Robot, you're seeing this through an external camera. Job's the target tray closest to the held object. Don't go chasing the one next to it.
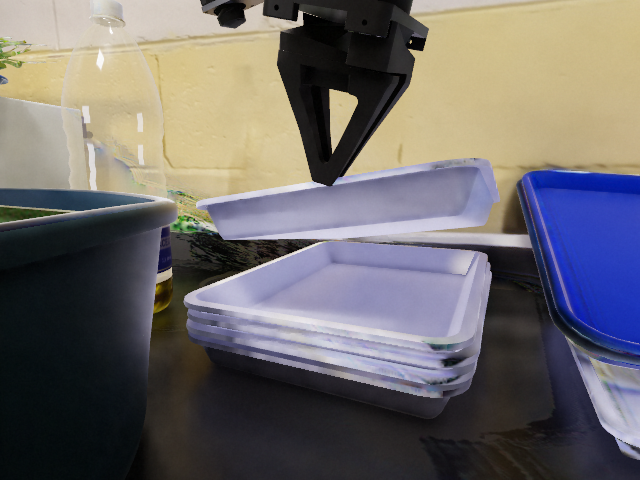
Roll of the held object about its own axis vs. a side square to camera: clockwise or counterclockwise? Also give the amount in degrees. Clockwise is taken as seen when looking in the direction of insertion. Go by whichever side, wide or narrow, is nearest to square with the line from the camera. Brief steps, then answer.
Across its leading end, its midline runs from (297, 239) to (477, 222)
Square to the camera, that would run from (288, 239) to (475, 223)
So it's rolled about 17° clockwise
=> Clockwise, 17°

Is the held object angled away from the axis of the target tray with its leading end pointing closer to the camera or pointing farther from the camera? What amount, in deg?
Closer, 11°

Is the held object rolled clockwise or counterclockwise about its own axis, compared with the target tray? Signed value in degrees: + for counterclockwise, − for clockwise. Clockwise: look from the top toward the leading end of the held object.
-1

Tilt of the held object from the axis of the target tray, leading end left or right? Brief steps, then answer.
Leading end at (378, 231)
30 mm back along its center line: (376, 202)
If it were straight, that would be at (379, 201)
The difference has a component of 3.5 px left
At about 1.01 px/mm, that's 3.5 / 1.01 = 3.5 mm
Its top leans asin(3.5 / 30) = 7° that way, so its leading end points right
=> Right

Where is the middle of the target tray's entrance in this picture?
(363, 272)

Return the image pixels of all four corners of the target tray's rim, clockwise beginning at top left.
(185, 297), (327, 241), (478, 255), (453, 346)

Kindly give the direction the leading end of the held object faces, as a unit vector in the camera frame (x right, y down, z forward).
[0.08, 1.00, -0.03]

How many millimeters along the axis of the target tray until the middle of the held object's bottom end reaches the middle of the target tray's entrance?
41.0 mm

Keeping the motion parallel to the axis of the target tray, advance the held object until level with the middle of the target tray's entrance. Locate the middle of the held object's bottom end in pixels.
(377, 271)
